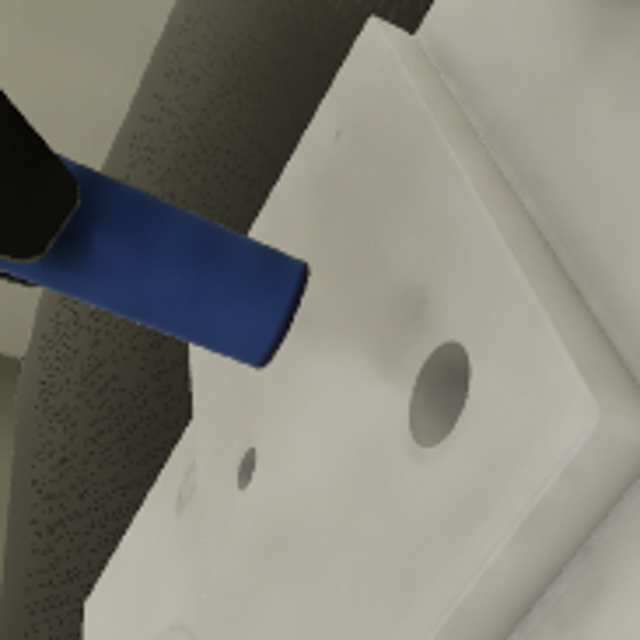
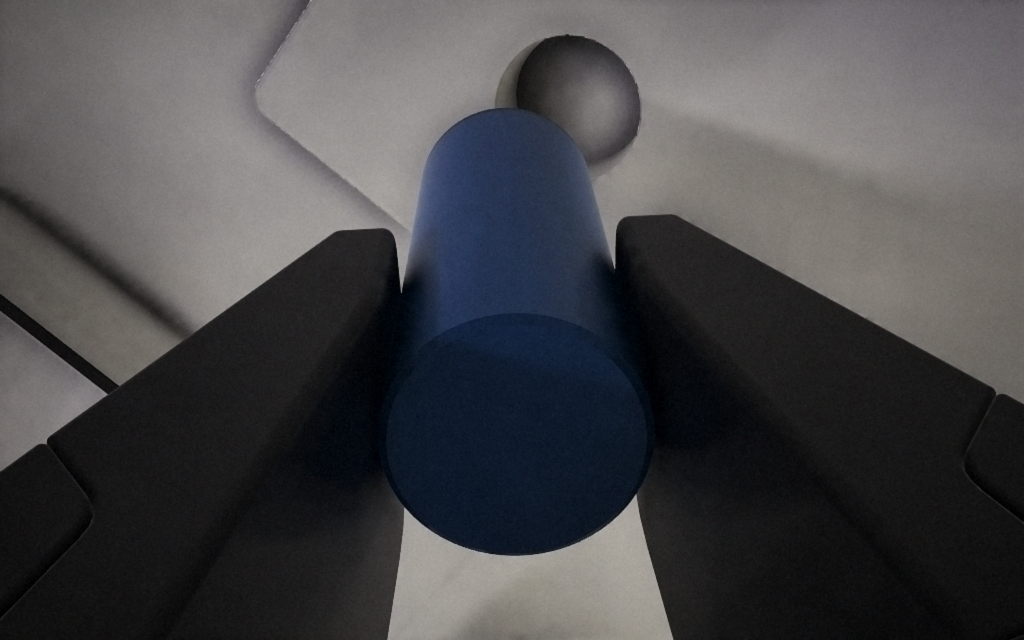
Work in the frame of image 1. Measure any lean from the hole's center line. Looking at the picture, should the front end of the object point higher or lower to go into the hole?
higher
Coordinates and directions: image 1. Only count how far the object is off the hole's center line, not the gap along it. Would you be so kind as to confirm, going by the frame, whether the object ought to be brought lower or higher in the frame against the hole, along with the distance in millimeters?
Lower, 4 mm
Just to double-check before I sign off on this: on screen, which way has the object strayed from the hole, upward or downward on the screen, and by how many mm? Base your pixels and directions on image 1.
Upward, 4 mm
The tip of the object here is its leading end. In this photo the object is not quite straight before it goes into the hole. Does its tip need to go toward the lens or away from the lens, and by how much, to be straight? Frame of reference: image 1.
Away from the lens, 12°
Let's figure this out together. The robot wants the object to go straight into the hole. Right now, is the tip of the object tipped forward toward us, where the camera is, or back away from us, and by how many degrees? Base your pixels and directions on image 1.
Forward toward us, 12 degrees.
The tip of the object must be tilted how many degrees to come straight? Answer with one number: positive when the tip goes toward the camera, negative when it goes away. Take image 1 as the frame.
-12°
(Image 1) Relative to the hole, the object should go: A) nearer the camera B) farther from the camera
B
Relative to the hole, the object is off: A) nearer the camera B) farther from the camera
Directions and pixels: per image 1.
A
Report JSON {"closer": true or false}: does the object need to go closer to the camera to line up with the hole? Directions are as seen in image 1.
{"closer": false}
